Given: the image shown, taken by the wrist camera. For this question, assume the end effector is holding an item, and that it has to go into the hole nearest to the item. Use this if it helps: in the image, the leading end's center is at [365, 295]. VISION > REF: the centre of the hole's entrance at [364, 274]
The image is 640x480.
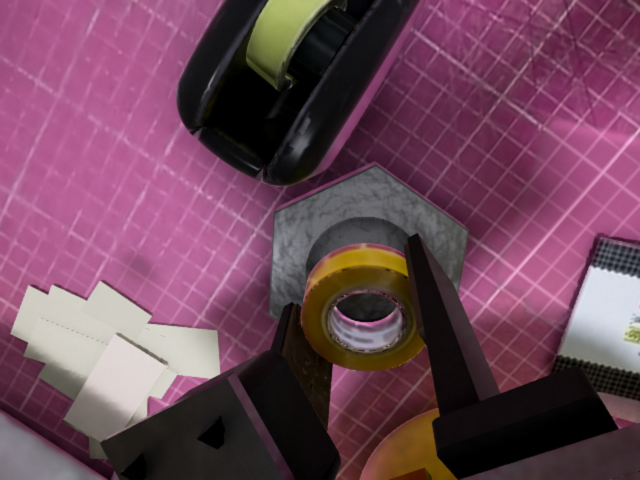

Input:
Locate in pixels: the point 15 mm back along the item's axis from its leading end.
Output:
[366, 321]

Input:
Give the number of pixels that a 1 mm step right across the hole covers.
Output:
2.5

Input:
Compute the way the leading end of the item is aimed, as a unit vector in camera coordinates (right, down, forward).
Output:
[0.09, -0.47, 0.88]

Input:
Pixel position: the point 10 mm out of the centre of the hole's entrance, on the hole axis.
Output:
[364, 283]

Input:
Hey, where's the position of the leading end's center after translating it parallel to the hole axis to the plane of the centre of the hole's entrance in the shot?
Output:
[365, 283]

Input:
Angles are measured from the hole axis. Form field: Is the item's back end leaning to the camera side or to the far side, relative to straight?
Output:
The back end leans 14° to the far side.

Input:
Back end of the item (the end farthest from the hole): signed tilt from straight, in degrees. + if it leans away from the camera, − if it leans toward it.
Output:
14°

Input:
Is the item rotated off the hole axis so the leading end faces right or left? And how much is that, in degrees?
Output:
Right, 1°

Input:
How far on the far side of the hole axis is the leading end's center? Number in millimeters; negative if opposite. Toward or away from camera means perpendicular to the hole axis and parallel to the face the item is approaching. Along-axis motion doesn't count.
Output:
3.6
